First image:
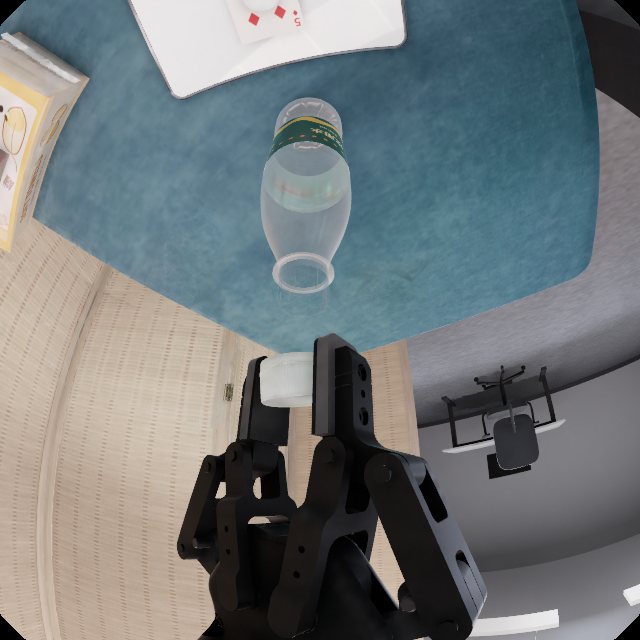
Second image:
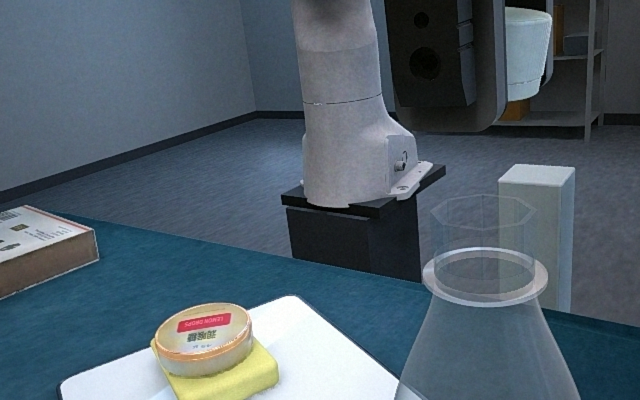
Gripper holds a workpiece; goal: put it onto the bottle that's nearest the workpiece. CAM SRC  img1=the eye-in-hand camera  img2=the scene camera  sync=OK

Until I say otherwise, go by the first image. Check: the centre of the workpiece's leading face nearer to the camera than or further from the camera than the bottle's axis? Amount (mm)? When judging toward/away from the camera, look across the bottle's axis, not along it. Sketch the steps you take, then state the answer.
The first image: leading end at (297, 362), bottle at (302, 303)
The second image: leading end at (469, 85), bottle at (482, 210)
Let g be the gap along the axis, d the offset away from the first image's camera, and s the offset to the right in the first image
s ≈ -1.5 mm
In the first image it looks 24.6 mm out along the axis: 0.83 g + 0.56 d = 24.6
In the second image it looks 29.3 mm out along the axis: 0.93 g - 0.31 d + 0.18 s = 29.3
Solving: g = 31.1 mm, d = -2.1 mm
So: 2.1 mm nearer
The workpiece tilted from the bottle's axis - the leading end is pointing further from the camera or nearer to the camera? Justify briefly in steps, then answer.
Leading end at (297, 362)
10 mm back along its center line: (298, 386)
If it were straight, that would be at (296, 385)
The difference has a component of 1.0 px further from the camera
At about 0.78 px/mm, that's 1.0 / 0.78 = 1.3 mm
Its tail end leans asin(1.3 / 10) = 7° that way, so its leading end points nearer to the camera
So: Nearer
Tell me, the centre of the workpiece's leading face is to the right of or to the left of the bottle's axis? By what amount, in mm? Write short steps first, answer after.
Leading end at (297, 362), bottle at (302, 303)
Gap along the axis ≈ 31.1 mm
Pushed straight on, it lands at (299, 301)
Its miss has a component of 3.2 px to the left
Scale that way ≈ 2.13 px/mm
Offset = 3.2 / 2.13 = 1.5 mm
So: 1.5 mm left
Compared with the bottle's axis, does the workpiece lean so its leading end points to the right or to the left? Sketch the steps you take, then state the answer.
Leading end at (297, 362)
10 mm back along its center line: (298, 386)
If it were straight, that would be at (296, 385)
The difference has a component of 2.1 px to the right
At about 2.48 px/mm, that's 2.1 / 2.48 = 0.8 mm
Its tail end leans asin(0.8 / 10) = 5° that way, so its leading end points to the left
So: Left
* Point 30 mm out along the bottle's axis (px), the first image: (300, 362)
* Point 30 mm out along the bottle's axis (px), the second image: (479, 90)
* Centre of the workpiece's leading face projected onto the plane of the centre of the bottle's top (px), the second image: (472, 209)
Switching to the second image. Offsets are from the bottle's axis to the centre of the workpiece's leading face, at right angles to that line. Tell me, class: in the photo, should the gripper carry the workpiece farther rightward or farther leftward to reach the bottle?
It should carry it farther rightward.
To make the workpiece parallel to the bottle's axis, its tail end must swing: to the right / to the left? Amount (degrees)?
8° left
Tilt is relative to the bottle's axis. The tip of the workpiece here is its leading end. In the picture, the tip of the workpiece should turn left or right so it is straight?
right
